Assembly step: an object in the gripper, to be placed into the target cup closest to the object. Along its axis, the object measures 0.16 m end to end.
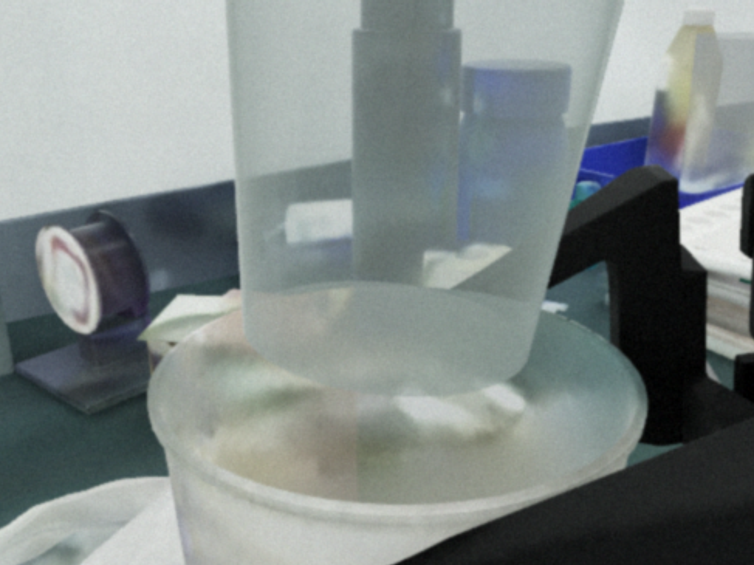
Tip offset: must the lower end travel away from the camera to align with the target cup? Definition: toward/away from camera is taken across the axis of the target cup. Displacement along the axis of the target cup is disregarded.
No

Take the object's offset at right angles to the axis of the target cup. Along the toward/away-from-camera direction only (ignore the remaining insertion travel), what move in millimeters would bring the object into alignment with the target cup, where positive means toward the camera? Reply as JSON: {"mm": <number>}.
{"mm": 4.3}

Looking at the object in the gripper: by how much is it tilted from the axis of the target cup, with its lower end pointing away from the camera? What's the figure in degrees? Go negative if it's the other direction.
-1

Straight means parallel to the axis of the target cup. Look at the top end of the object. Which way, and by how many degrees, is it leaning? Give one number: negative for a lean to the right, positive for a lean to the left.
-5°

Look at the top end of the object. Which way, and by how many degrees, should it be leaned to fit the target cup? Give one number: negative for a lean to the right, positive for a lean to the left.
+5°

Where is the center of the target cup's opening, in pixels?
[395, 369]

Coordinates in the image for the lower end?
[386, 330]

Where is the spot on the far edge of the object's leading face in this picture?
[387, 282]

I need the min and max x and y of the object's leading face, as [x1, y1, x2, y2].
[242, 280, 528, 397]

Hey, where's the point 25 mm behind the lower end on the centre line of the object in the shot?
[400, 194]

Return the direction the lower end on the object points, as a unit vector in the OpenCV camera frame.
[-0.09, 0.90, 0.44]

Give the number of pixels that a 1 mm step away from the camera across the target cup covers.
2.5

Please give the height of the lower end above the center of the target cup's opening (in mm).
5.8

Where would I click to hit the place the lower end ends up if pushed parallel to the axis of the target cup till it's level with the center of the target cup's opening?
[386, 358]

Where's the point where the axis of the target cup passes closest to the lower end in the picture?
[396, 339]

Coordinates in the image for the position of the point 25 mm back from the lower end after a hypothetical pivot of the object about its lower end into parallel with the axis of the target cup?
[386, 194]
